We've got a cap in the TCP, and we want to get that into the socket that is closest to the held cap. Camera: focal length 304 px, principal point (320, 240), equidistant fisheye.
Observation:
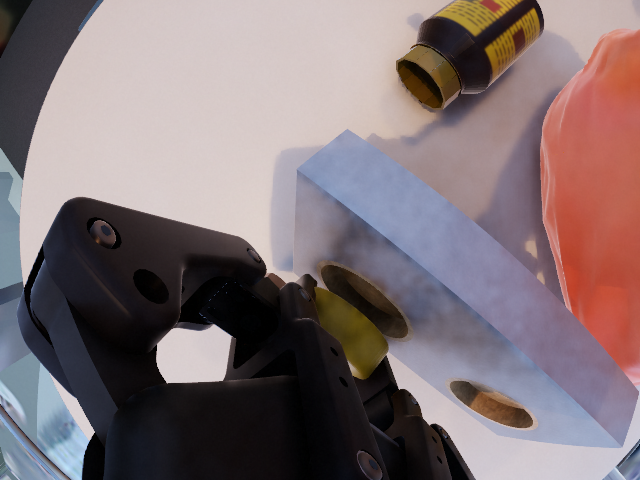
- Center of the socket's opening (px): (362, 304)
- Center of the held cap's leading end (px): (349, 319)
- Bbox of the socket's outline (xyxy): [320, 264, 407, 338]
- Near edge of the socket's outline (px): (375, 287)
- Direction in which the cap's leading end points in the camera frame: [0.65, -0.66, 0.37]
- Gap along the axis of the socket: 6 mm
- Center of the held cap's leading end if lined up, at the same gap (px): (353, 314)
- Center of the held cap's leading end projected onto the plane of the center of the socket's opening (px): (358, 309)
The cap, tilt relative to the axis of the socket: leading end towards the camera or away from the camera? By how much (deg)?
0°
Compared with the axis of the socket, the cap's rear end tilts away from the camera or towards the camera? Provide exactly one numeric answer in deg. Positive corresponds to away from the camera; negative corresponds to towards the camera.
0
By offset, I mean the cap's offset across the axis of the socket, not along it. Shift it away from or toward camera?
Toward
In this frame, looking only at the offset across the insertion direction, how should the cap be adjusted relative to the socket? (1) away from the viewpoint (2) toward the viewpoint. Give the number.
2
